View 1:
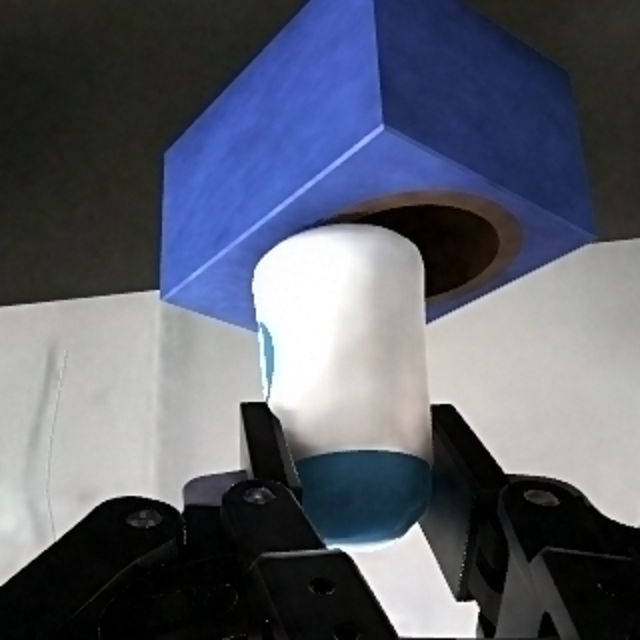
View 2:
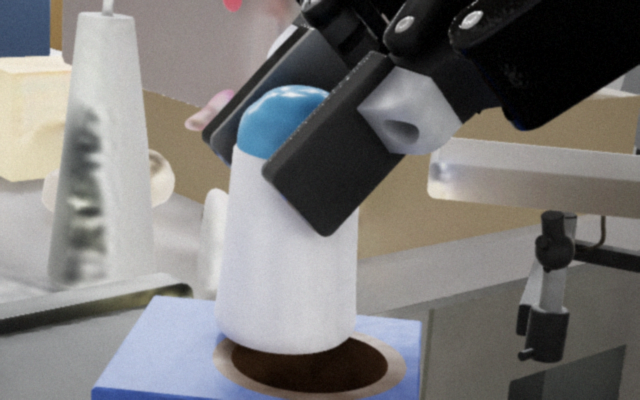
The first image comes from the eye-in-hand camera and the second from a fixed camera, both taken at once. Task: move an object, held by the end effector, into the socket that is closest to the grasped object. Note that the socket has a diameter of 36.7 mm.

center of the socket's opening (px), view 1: [404, 258]
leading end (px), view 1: [335, 265]
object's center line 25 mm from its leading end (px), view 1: [344, 374]
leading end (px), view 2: [284, 329]
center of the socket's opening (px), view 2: [309, 359]
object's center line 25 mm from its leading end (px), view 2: [291, 232]
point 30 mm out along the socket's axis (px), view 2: [318, 237]
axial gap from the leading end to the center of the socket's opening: 2.0 mm
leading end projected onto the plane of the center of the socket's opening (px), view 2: [283, 336]
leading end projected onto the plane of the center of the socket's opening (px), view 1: [335, 256]
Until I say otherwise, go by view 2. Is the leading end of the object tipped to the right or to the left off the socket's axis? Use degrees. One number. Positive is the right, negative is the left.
0
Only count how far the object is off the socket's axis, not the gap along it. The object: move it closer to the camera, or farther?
Closer
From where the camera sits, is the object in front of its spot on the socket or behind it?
behind
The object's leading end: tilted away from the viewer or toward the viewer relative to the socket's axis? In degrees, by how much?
away, 1°
